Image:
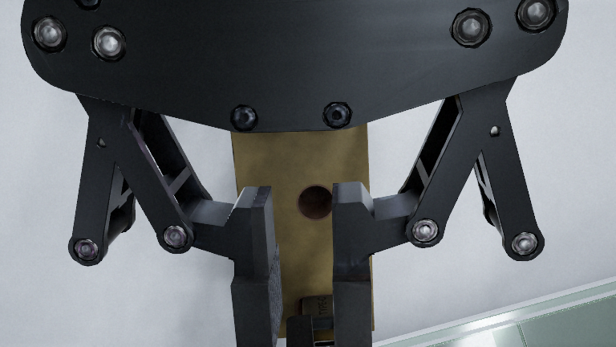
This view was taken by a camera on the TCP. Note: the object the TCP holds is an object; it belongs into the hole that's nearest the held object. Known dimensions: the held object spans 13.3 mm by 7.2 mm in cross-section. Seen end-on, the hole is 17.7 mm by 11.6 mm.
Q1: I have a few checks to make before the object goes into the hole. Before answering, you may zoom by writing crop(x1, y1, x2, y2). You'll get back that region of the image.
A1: crop(260, 227, 380, 347)
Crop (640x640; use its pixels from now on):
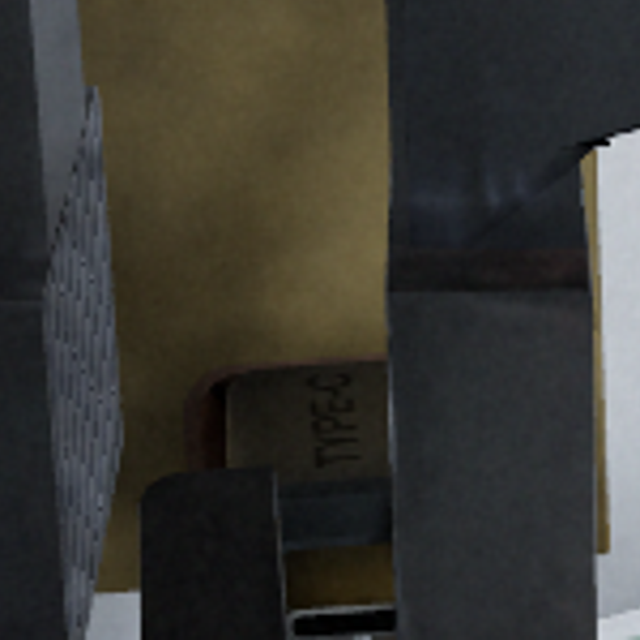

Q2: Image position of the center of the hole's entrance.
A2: (335, 445)

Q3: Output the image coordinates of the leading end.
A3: (329, 415)

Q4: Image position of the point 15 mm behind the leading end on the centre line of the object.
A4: (342, 528)

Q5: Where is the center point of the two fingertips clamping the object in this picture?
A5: (346, 579)

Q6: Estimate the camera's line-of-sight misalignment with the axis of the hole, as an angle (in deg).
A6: 31.4

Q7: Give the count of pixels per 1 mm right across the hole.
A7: 15.3

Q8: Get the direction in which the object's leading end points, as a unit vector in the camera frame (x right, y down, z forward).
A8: [-0.03, -0.21, 0.98]

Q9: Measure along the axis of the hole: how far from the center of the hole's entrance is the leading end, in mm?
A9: 2 mm

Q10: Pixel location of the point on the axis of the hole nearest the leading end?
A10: (337, 458)

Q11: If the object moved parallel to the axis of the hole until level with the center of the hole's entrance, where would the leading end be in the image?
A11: (328, 402)

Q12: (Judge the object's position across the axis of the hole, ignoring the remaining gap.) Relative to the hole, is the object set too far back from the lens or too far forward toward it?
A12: Too far forward toward the lens, 3 mm.

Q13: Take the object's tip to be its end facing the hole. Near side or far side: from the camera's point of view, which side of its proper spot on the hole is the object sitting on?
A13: Near side

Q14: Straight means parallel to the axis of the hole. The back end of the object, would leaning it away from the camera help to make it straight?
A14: Yes

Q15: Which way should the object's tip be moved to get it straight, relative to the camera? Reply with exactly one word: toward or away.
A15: toward
